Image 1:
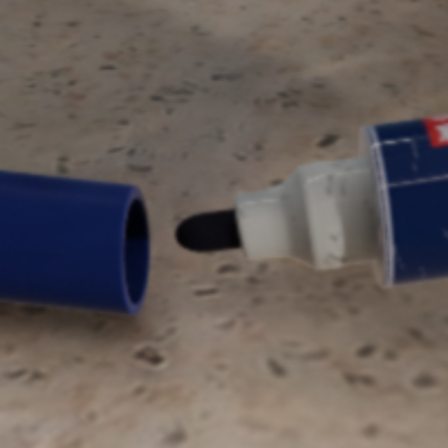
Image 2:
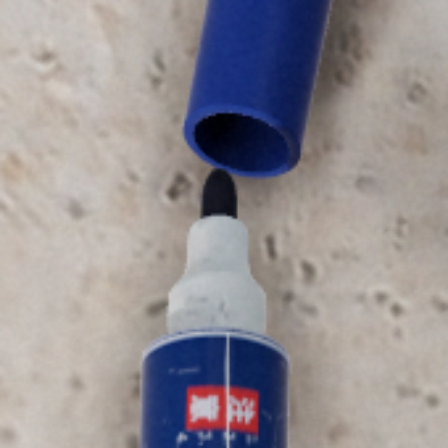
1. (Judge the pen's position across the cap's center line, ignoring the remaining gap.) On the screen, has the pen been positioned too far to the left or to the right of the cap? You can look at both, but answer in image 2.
It has been positioned too far to the left.
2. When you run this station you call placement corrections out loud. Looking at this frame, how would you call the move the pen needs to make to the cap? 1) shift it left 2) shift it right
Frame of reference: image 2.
2
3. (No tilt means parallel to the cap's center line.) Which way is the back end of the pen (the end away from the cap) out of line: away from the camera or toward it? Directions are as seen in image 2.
Toward it
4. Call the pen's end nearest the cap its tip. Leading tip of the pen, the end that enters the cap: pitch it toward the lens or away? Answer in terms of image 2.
Toward the lens
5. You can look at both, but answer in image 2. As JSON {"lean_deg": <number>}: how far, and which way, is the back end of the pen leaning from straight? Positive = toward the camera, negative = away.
{"lean_deg": 10}
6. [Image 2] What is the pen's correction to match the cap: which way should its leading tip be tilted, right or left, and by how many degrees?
Right, 10 degrees
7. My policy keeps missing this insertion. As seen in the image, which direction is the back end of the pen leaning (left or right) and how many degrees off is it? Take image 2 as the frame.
Right, 10 degrees
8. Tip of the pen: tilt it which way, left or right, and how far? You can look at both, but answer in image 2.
10° to the right
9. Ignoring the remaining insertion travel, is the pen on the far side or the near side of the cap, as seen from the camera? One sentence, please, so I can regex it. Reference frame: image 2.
It is on the near side.
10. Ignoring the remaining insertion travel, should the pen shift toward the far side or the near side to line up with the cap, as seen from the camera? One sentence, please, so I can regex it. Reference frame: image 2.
It should shift toward the far side.
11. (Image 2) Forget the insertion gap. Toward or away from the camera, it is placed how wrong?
Too much toward the camera
